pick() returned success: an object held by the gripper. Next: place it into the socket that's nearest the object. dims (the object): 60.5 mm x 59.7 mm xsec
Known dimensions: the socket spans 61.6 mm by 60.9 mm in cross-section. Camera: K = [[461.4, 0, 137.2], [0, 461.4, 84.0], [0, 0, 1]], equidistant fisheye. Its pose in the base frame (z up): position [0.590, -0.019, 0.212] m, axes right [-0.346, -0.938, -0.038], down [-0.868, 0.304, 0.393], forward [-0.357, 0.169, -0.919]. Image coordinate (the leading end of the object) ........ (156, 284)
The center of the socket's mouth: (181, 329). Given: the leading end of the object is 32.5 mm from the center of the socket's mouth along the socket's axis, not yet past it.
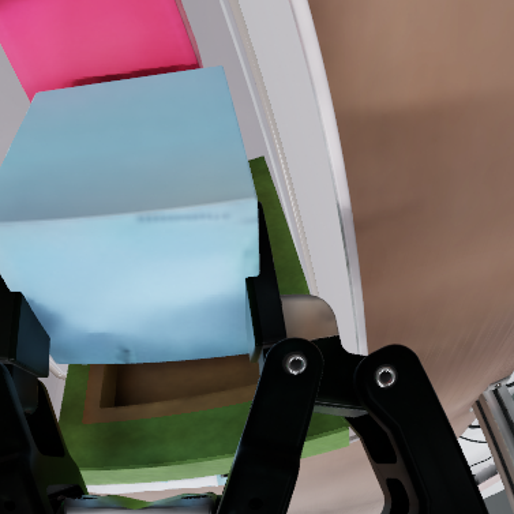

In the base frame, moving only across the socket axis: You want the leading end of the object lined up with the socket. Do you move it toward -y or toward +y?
+y
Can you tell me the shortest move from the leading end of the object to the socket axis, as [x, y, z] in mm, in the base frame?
[0.0, 1.4, -4.0]
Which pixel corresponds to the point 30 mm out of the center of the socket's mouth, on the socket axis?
(155, 280)
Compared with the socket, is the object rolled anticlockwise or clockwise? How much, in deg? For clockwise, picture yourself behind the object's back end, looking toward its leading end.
1.3 degrees clockwise
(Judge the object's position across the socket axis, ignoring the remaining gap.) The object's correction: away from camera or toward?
Away from the camera.
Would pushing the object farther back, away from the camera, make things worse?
No
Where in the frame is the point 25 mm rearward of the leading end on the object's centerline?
(143, 232)
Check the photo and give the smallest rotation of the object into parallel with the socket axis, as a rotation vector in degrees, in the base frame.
[0, 4, 10]
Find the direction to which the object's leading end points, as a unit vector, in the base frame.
[-0.98, 0.17, -0.07]
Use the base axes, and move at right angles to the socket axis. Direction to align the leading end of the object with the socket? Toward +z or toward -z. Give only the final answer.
-z
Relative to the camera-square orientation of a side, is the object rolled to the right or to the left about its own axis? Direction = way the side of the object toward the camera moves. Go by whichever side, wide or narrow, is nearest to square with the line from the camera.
Left
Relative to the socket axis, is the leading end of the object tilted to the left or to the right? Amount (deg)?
7.8 degrees left
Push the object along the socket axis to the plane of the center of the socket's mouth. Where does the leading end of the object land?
(184, 336)
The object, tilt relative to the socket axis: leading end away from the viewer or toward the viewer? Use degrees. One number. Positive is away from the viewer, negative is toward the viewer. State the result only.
7.1
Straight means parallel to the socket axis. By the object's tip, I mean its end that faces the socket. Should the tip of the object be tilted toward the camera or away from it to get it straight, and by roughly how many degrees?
Toward the camera, 7.1°
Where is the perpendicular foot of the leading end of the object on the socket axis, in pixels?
(153, 276)
